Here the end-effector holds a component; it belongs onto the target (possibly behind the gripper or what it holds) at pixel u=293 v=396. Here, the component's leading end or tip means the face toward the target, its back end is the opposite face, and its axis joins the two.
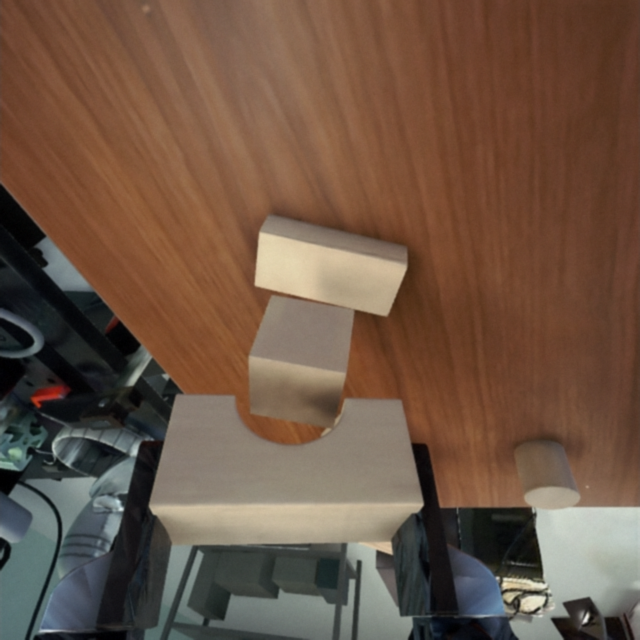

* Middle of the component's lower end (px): (289, 422)
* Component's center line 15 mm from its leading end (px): (288, 472)
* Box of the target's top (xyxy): [246, 355, 347, 430]
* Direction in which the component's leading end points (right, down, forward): [-0.04, -0.72, 0.69]
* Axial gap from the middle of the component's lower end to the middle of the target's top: 10 mm
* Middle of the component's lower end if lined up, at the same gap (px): (287, 422)
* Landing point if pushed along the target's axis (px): (295, 396)
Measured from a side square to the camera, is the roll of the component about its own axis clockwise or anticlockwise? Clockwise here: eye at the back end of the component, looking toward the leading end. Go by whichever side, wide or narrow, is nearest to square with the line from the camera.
Clockwise
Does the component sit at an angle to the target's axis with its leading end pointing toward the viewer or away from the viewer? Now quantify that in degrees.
2° toward
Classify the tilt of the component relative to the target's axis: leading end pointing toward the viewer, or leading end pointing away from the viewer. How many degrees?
2° toward
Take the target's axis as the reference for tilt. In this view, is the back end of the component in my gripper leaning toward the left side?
No
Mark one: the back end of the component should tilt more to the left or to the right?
left
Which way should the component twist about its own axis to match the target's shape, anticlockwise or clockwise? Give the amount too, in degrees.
0°
